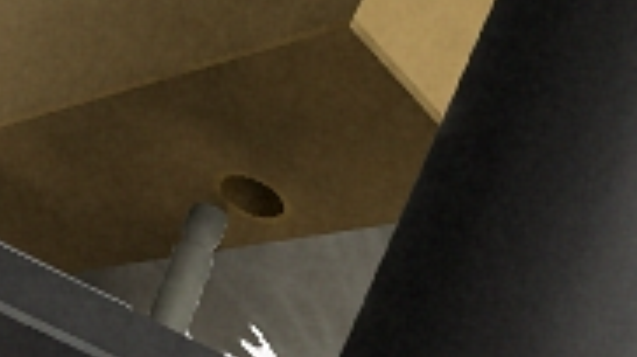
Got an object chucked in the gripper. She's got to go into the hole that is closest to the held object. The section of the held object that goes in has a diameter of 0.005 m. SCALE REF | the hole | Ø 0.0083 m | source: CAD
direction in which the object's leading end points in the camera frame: [0.31, -0.83, 0.47]
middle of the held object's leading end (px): (209,213)
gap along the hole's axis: 2.1 mm

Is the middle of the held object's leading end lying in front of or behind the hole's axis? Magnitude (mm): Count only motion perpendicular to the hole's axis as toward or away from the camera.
4.6 mm behind

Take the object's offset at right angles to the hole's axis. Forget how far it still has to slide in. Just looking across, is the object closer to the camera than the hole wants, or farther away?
farther away
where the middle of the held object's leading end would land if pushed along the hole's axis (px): (216,199)
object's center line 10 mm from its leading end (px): (182,283)
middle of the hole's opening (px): (252,197)
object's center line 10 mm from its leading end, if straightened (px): (176,279)

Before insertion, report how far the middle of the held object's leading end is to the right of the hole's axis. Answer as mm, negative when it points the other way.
-3.8

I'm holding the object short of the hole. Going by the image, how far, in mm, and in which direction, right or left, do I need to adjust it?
3.8 mm, right
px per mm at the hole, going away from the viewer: 4.1
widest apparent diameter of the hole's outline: 68 px
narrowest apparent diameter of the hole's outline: 34 px
